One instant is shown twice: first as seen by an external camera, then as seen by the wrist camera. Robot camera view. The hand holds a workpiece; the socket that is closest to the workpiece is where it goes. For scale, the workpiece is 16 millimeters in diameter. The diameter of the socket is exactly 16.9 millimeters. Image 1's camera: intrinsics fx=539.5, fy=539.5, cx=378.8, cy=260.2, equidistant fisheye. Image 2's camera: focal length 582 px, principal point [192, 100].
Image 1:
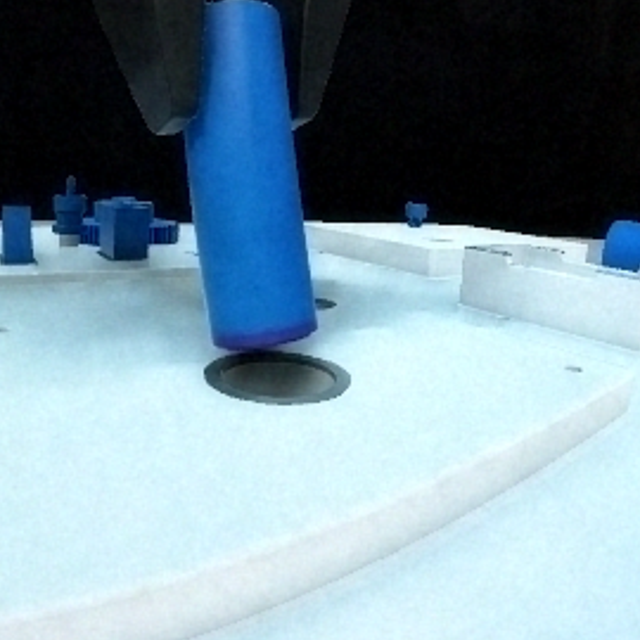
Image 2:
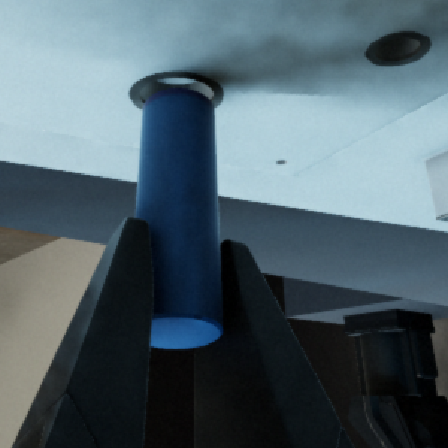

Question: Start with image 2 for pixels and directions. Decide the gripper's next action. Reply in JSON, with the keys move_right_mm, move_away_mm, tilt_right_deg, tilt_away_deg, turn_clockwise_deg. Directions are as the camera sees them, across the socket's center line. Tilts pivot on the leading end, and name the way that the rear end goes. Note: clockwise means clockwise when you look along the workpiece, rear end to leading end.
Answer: {"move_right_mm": -0.5, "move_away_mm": 2.8, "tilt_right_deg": 0, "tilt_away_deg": 13, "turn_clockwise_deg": 0}
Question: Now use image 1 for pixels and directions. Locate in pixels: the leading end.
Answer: [265, 337]
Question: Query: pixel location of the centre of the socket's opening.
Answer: [278, 374]
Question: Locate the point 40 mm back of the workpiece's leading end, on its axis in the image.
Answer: [232, 73]
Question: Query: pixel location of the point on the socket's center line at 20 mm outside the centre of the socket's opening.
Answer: [284, 239]
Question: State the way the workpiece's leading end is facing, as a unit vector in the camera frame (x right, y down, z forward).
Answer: [0.13, 0.99, 0.05]
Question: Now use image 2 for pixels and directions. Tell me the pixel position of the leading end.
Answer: [178, 110]
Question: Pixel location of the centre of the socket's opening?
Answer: [176, 96]
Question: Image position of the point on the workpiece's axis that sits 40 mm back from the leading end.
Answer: [176, 282]
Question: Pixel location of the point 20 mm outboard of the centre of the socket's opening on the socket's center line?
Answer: [176, 178]
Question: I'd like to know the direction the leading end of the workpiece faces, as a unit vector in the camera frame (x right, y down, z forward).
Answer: [0.00, -0.75, 0.66]
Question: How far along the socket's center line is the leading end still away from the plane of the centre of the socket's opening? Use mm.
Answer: 5.1 mm
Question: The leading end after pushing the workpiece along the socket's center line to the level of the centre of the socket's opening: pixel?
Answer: [178, 90]
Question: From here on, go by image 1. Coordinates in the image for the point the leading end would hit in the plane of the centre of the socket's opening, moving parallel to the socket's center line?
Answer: [264, 369]
